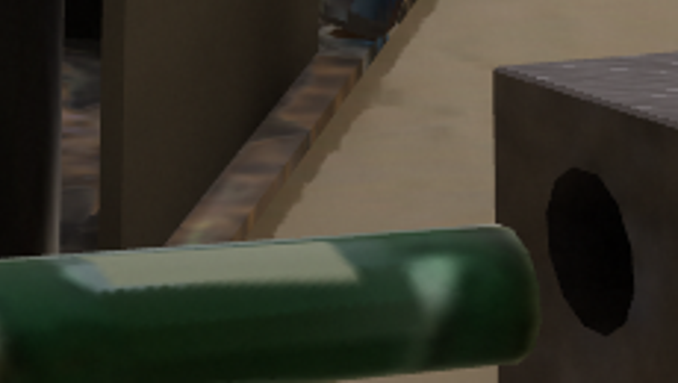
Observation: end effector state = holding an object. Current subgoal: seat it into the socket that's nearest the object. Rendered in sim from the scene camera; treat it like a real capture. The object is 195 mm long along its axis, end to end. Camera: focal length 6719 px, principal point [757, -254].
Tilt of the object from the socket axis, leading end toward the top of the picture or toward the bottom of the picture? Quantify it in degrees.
0.6° down

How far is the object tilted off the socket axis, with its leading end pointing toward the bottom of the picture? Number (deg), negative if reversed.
0.6

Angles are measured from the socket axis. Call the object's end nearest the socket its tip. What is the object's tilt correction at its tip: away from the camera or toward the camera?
The tip needs 1.8° toward the camera.

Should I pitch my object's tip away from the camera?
No.

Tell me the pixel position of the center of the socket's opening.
[589, 251]

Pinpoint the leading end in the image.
[508, 292]

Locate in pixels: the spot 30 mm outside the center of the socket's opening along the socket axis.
[166, 292]

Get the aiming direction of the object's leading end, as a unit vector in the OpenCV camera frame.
[0.88, -0.04, 0.47]

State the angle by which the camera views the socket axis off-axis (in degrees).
65.7

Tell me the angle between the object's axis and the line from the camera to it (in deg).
64.6

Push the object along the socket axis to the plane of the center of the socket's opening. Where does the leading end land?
[589, 284]
